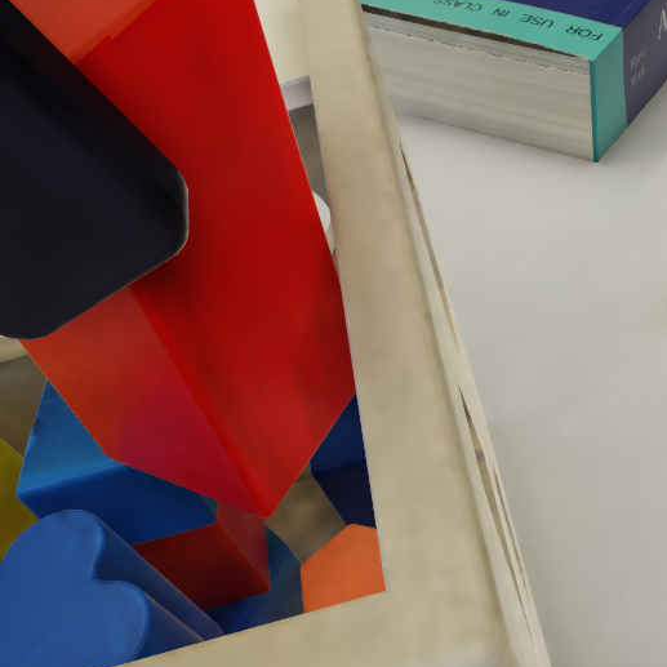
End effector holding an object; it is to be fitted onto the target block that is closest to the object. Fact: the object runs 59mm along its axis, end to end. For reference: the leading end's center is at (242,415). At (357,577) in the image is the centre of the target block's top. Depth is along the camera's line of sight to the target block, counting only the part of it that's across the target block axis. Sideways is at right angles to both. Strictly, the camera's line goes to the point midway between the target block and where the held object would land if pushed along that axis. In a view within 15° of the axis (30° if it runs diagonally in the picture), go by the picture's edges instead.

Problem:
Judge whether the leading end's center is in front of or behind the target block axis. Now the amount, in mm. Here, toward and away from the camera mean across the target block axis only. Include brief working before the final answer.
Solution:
Leading end at (242,415), target block at (357,577)
Gap along the axis ≈ 54.3 mm
Pushed straight on, it lands at (357,576)
Its miss has a component of 0.7 px away from the viewer
Scale that way ≈ 4.1 px/mm
Offset = 0.7 / 4.1 = 0.2 mm
So: 0.2 mm behind
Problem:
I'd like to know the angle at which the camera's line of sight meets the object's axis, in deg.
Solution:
45
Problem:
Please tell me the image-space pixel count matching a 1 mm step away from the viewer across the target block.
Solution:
4.1
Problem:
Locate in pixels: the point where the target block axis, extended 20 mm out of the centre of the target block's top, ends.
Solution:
(323,529)
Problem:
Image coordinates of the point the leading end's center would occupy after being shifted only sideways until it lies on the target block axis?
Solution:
(241,417)
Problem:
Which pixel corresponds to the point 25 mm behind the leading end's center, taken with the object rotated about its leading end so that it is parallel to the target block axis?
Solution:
(154,292)
